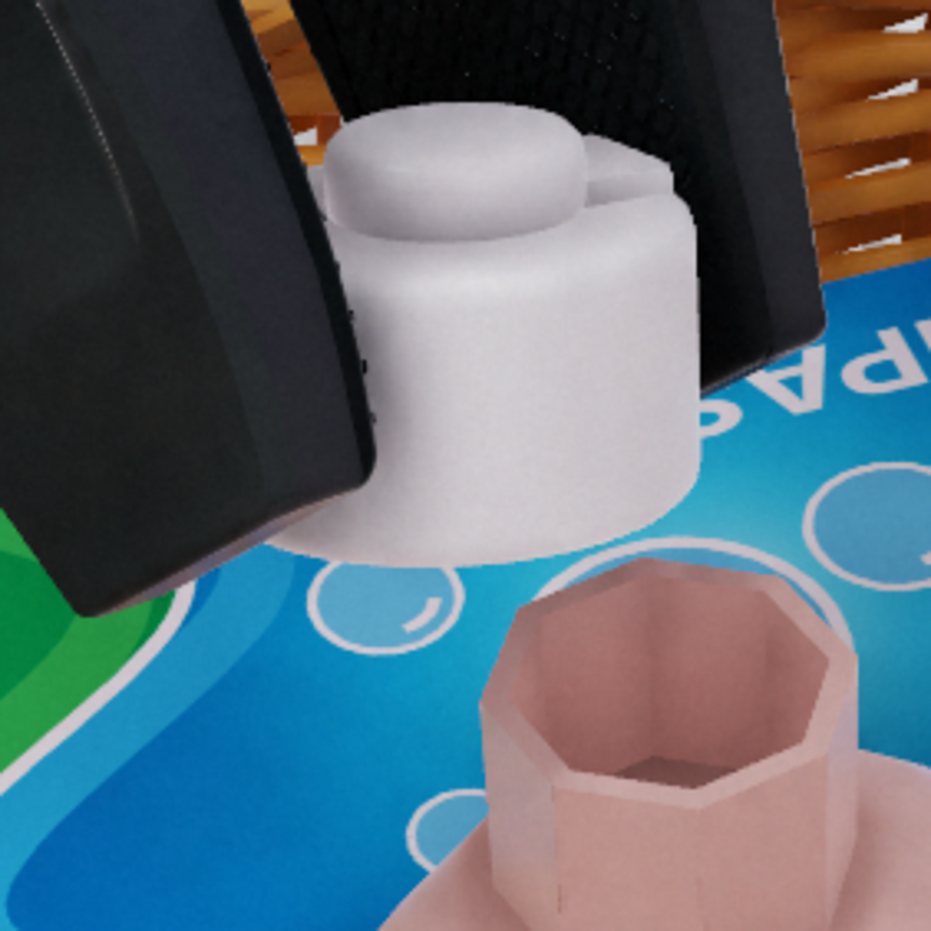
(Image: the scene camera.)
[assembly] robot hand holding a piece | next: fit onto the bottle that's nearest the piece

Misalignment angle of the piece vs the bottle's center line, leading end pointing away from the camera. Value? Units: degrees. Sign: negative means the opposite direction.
-20
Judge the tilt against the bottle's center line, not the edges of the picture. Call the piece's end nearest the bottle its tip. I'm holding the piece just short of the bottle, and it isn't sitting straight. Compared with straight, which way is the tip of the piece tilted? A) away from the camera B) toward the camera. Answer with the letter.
B
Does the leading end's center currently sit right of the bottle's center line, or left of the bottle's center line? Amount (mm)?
10.6 mm left
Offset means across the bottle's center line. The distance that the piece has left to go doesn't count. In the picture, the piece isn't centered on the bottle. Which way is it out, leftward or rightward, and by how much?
Leftward, 10.6 mm
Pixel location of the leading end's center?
(452, 488)
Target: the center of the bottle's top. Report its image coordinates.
(667, 678)
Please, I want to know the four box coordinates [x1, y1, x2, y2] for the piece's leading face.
[203, 410, 701, 575]
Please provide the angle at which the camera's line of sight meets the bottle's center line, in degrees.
48
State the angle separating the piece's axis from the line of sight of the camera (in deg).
71
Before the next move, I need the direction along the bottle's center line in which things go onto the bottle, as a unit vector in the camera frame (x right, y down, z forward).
[0.02, 0.71, 0.70]
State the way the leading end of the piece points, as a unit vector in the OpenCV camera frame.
[0.02, 0.91, 0.41]
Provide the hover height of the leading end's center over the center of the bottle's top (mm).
13.3
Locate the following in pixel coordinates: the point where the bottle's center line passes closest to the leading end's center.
(661, 485)
